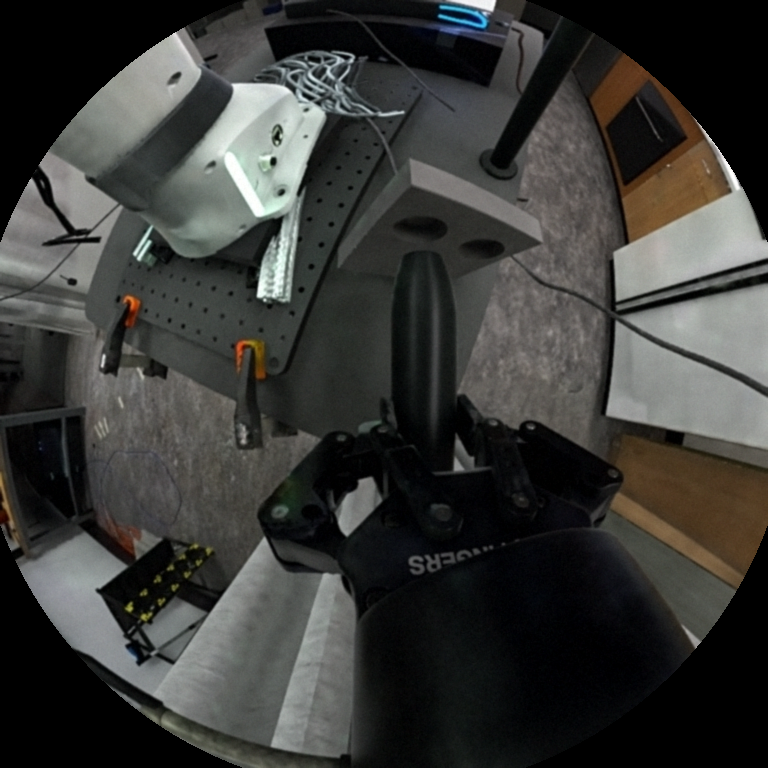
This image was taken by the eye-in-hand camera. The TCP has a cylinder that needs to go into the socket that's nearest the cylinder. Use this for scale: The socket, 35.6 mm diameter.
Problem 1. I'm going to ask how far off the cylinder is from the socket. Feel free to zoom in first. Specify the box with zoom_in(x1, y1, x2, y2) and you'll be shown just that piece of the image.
zoom_in(230, 110, 580, 460)
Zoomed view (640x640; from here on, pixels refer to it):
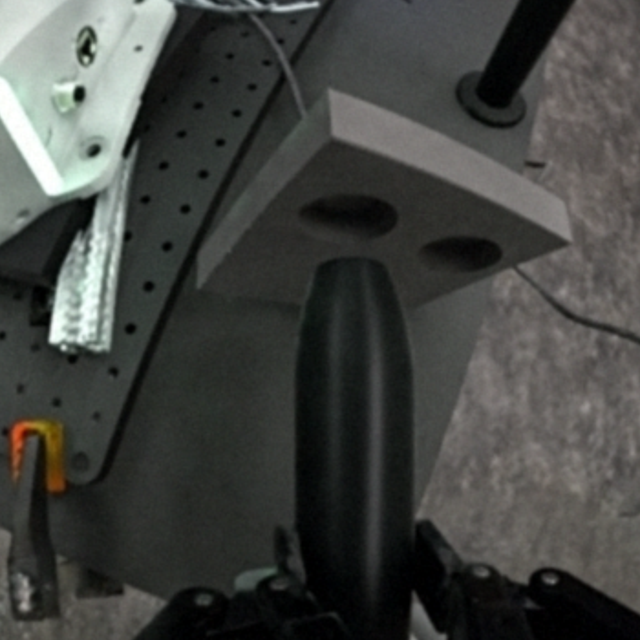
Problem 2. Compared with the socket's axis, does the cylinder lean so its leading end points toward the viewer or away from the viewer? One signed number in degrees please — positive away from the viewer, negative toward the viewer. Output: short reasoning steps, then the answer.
If it were straight, the cylinder would be seen about 65° from end-on
It's seen about 70° from end-on
Its tail end leans 70 - 65 = 5° away from the viewer, so its leading end points toward the viewer
Answer: -5
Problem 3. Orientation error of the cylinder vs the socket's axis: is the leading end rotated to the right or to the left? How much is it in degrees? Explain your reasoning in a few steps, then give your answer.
Leading end at (351, 267)
50 mm back along its center line: (354, 415)
If it were straight, that would be at (356, 414)
The difference has a component of 1.7 px to the left
At about 3.16 px/mm, that's 1.7 / 3.16 = 0.5 mm
Its tail end leans asin(0.5 / 50) = 1° that way, so its leading end points to the right
Answer: right, 1 degree
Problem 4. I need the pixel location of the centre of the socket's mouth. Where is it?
(347, 220)
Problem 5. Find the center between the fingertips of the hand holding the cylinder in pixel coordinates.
(349, 548)
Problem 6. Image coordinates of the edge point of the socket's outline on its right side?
(398, 219)
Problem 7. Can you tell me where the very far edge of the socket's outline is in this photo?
(348, 242)
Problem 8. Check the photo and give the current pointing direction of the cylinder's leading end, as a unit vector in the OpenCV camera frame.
[-0.01, -1.00, -0.09]
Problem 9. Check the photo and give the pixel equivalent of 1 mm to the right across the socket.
2.9
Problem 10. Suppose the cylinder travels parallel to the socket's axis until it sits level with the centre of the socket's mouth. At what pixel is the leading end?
(348, 216)
